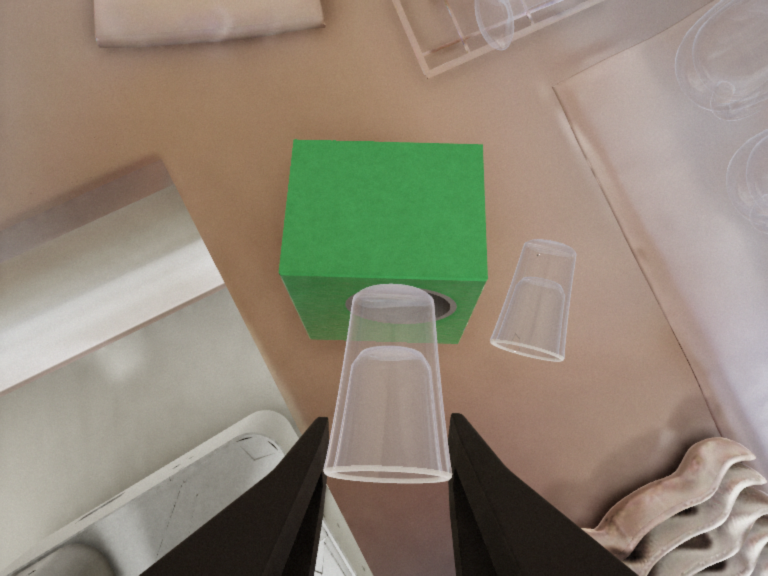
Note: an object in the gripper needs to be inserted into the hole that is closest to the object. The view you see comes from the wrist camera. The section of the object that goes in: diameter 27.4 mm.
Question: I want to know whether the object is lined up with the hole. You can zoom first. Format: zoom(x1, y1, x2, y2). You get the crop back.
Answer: zoom(240, 210, 600, 570)
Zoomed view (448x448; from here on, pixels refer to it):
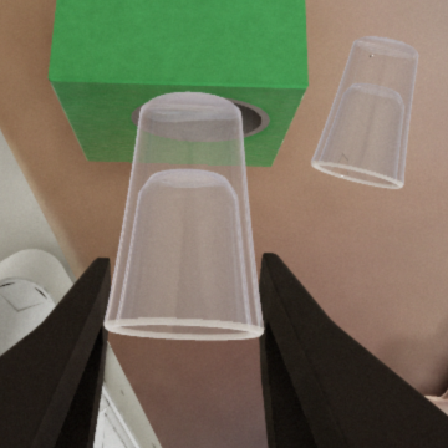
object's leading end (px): (190, 111)
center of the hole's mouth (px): (200, 120)
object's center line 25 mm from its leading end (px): (187, 212)
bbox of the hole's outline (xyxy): [139, 98, 261, 139]
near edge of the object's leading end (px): (191, 89)
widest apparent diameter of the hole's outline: 122 px
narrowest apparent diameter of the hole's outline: 41 px
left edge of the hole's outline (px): (138, 119)
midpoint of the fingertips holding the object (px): (184, 276)
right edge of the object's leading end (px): (241, 112)
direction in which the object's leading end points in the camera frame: [0.04, -0.91, 0.41]
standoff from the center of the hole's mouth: 1.6 mm
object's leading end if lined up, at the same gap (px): (199, 126)
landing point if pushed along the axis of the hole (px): (191, 104)
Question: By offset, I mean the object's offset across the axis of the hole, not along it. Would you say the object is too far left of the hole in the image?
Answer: Yes
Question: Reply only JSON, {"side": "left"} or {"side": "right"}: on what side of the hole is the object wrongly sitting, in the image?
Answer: {"side": "left"}
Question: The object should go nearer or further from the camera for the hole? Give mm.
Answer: Further, 11.6 mm.
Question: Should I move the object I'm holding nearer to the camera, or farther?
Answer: I should move it farther.
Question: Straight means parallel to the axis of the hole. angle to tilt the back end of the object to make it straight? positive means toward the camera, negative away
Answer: -3°
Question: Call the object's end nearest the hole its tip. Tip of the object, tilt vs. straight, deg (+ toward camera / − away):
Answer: -3°
